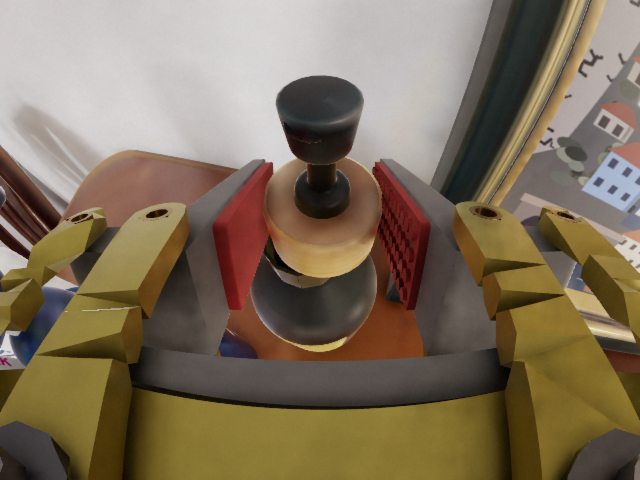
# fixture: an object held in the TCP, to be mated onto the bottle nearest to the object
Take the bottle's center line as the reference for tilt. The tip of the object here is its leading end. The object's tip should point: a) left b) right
b
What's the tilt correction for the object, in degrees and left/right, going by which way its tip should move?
2° right
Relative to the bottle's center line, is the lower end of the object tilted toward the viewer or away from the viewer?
toward
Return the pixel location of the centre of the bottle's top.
(301, 235)
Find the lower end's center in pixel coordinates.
(323, 231)
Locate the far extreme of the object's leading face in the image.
(316, 190)
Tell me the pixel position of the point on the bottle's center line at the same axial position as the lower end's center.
(301, 231)
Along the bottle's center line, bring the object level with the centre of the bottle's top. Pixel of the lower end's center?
(323, 234)
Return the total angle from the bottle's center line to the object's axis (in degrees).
5
